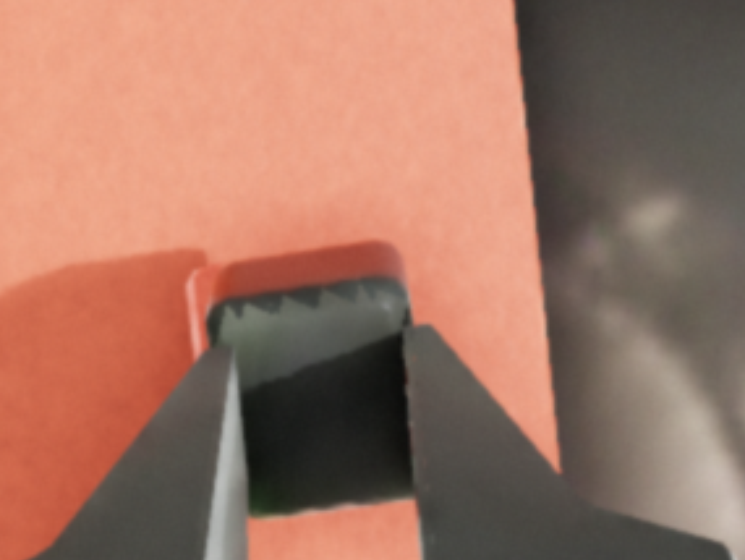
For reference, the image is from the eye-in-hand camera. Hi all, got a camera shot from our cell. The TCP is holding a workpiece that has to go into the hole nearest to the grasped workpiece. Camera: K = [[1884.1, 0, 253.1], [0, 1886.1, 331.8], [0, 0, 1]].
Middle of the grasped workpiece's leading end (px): (321,348)
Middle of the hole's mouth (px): (292,366)
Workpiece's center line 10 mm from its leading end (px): (321,403)
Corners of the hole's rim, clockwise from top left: (183,267), (377,245), (401,464), (209,485)
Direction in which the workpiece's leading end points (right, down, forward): [0.04, -0.31, 0.95]
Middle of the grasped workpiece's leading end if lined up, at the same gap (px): (285,398)
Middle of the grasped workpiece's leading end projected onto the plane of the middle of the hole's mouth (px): (324,321)
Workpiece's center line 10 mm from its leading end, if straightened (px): (319,368)
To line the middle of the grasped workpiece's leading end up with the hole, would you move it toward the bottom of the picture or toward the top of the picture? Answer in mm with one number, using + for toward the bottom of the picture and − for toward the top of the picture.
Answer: 3.2
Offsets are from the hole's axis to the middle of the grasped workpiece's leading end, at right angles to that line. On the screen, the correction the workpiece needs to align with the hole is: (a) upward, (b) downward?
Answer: (b) downward
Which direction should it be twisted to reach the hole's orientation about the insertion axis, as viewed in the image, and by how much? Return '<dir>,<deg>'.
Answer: clockwise,3
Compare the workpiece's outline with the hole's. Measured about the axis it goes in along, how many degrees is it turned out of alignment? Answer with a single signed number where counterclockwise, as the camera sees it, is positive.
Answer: +3 degrees
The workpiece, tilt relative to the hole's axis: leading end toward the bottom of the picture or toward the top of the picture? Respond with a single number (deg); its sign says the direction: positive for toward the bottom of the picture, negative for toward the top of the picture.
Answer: -12
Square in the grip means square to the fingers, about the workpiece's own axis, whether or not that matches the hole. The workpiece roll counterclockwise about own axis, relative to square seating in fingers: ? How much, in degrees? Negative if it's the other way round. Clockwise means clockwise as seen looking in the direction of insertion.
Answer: 4
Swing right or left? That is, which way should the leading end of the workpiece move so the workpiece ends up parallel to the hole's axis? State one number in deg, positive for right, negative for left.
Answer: 1
